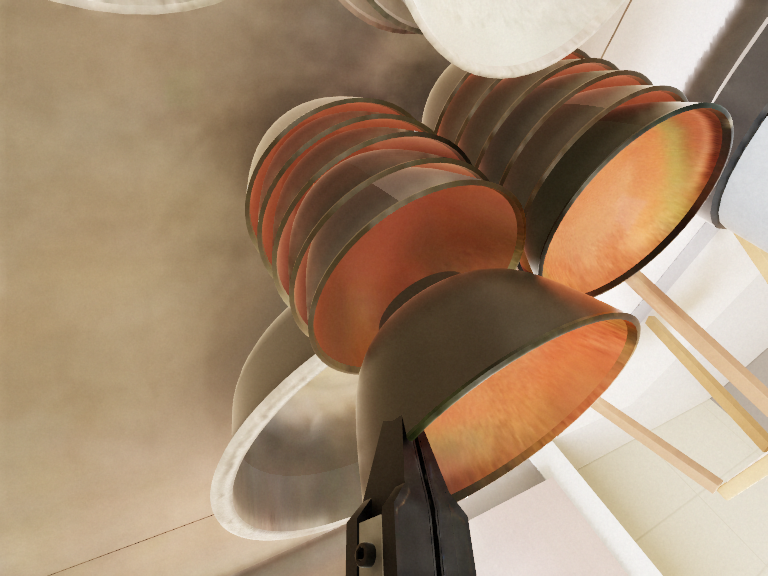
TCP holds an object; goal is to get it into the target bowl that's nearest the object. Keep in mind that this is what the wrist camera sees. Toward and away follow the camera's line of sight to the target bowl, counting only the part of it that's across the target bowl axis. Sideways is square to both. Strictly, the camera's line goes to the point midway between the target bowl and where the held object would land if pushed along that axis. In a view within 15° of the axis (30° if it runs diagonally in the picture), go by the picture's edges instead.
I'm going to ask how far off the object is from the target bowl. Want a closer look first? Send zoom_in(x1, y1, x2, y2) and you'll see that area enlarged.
zoom_in(190, 170, 590, 570)
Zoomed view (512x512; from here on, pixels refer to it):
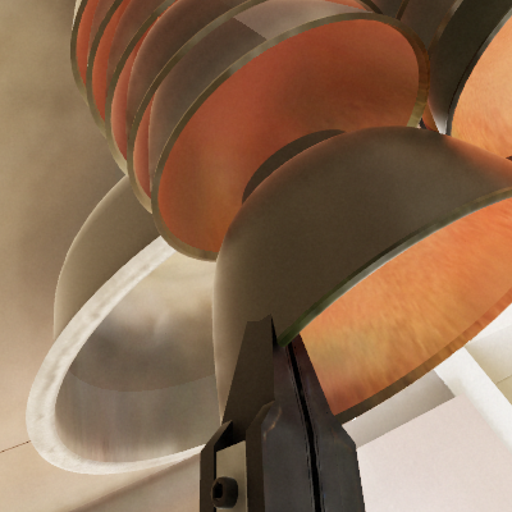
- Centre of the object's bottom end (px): [302, 180]
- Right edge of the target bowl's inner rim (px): [423, 59]
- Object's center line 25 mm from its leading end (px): [339, 231]
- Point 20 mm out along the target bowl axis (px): [330, 190]
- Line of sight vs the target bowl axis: 56 deg
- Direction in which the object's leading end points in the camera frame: [-0.44, -0.66, 0.61]
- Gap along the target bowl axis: 12.8 mm
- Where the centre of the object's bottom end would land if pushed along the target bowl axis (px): [285, 158]

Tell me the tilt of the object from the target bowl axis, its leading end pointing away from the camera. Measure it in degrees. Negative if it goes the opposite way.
0

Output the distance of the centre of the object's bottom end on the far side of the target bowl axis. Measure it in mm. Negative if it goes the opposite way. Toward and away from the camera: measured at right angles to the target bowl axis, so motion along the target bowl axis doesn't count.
-5.6

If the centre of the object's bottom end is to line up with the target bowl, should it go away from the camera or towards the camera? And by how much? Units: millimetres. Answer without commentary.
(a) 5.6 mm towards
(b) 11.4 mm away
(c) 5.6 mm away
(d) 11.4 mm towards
c
